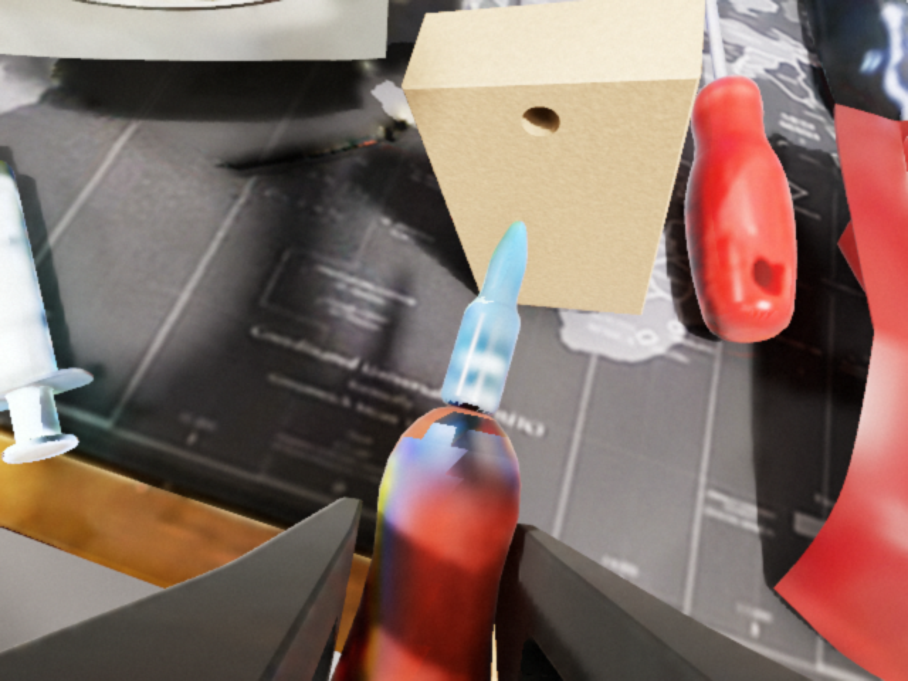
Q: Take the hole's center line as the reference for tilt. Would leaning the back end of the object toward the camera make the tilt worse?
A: No
